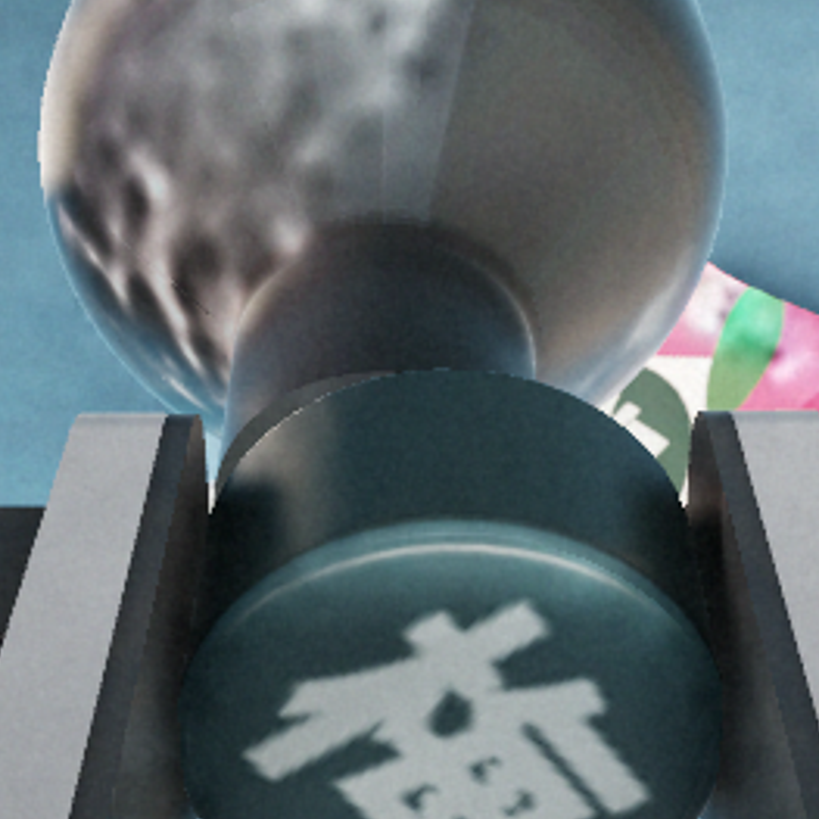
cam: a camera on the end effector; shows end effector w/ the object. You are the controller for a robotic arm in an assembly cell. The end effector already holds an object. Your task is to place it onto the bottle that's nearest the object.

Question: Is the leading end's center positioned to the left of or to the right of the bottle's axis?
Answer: right

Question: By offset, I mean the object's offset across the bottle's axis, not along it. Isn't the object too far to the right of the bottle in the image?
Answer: Yes

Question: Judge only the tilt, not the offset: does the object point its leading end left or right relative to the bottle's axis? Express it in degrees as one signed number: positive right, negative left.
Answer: 0.4

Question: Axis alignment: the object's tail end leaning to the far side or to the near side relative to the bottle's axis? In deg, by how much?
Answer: 3.0 deg to the near side

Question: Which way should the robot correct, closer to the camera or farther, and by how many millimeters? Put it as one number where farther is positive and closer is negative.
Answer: +10.4 mm

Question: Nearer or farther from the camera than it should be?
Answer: nearer
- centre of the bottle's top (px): [380, 507]
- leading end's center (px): [448, 573]
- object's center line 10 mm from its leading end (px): [450, 690]
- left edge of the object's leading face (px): [201, 574]
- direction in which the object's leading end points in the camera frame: [-0.02, -0.44, 0.90]
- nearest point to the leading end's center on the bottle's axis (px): [377, 699]
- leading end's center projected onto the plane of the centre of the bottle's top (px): [443, 390]
